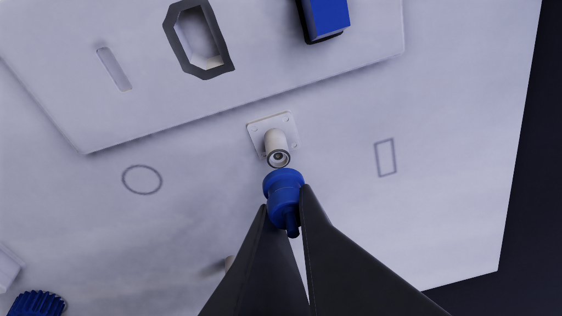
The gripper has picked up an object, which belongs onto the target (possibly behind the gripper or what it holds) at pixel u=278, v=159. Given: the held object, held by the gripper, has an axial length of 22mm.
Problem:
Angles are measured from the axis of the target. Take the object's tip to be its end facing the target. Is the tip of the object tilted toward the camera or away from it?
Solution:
toward

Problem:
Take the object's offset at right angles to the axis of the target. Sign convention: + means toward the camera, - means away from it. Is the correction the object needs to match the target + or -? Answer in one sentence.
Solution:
The correction is +.

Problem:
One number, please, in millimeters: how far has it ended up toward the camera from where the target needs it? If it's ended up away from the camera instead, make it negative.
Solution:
-1.9 mm
